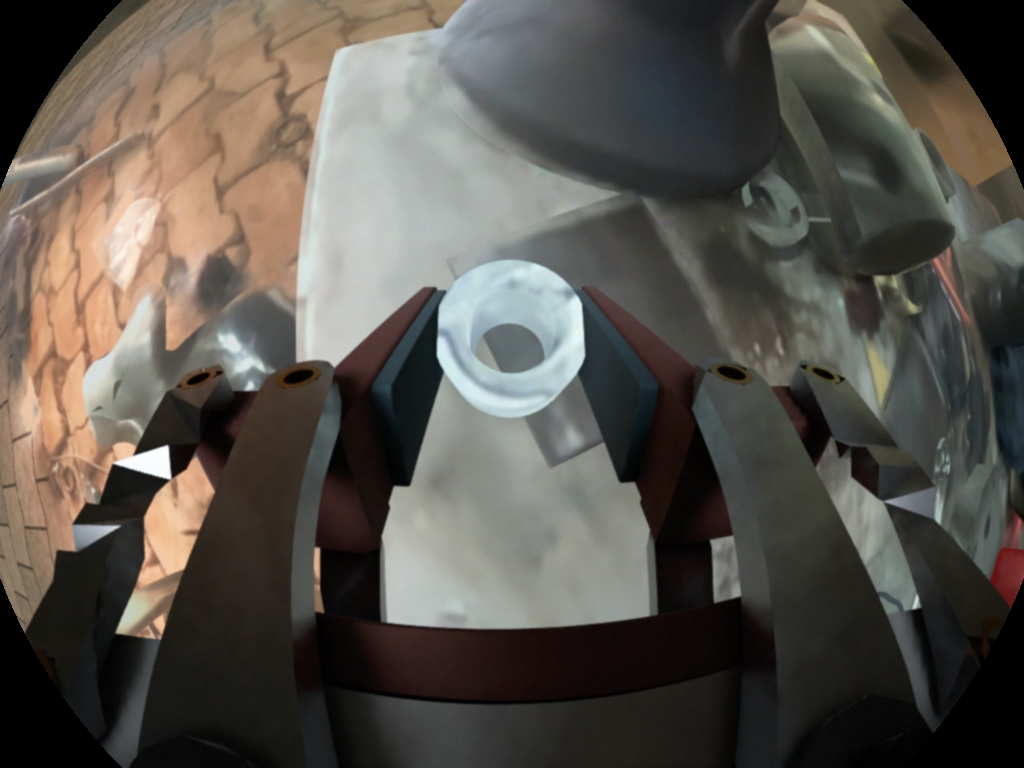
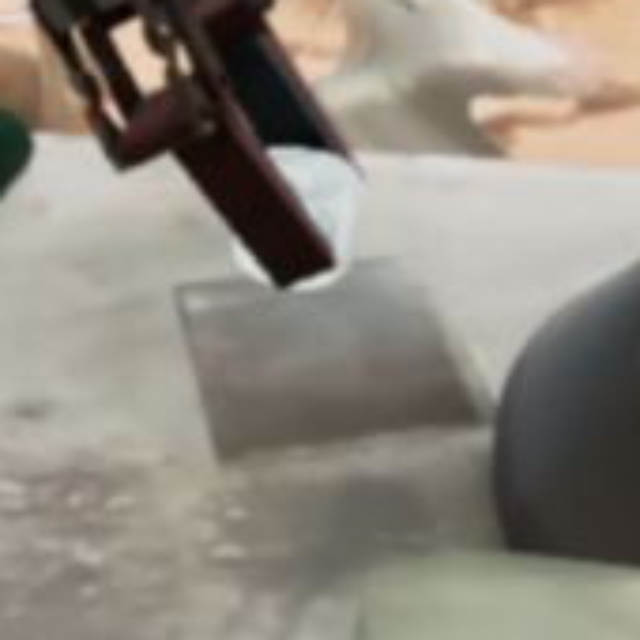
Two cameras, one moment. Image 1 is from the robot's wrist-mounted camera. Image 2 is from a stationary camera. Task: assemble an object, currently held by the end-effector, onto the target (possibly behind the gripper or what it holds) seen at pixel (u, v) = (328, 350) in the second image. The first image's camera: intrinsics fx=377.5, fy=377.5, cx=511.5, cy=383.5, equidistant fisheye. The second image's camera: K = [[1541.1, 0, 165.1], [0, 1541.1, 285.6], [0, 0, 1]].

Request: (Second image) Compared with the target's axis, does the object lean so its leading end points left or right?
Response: Left
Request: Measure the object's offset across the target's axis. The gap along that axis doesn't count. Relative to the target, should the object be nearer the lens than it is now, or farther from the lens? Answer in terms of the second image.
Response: Nearer
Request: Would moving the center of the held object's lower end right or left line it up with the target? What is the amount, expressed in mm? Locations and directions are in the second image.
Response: Right, 11.9 mm
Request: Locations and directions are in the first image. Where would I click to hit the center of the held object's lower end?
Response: [509, 356]
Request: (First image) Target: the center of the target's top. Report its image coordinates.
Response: [603, 310]
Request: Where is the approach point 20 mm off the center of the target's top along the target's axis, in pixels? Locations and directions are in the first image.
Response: [620, 291]
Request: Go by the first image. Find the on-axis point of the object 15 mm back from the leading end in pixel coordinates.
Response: [510, 343]
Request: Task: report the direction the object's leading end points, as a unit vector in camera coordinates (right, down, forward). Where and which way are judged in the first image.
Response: [-0.02, 0.17, 0.98]
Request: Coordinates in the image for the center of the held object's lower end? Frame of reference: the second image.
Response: [292, 251]
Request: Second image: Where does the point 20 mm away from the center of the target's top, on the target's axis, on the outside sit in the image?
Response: [330, 298]
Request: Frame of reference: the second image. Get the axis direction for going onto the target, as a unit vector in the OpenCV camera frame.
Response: [0.03, 0.79, 0.61]
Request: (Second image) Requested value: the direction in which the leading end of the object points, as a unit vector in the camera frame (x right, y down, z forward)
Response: [-0.03, 0.79, 0.62]
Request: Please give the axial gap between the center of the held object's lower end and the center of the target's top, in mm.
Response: 9.7 mm
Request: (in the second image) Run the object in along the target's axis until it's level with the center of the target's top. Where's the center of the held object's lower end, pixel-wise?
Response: [292, 275]
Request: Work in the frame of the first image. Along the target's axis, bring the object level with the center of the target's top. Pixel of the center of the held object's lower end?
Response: [508, 361]
